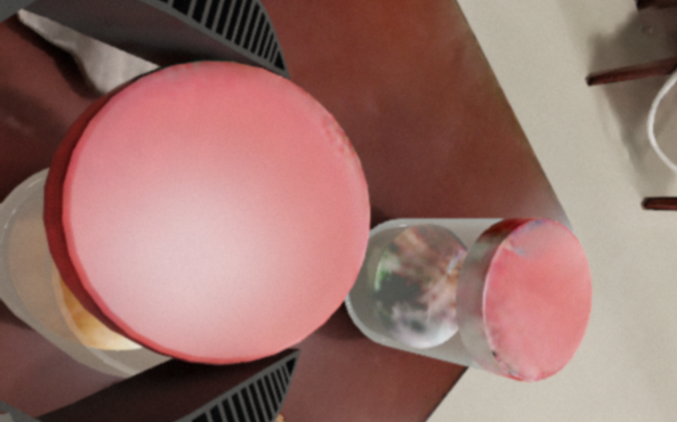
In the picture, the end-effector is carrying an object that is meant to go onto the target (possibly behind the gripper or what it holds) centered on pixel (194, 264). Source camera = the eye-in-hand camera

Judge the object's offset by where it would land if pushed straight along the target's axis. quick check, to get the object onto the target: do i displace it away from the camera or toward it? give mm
away from the camera, 1 mm
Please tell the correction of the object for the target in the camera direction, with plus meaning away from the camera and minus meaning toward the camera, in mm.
+1 mm
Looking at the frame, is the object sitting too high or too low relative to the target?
Too high
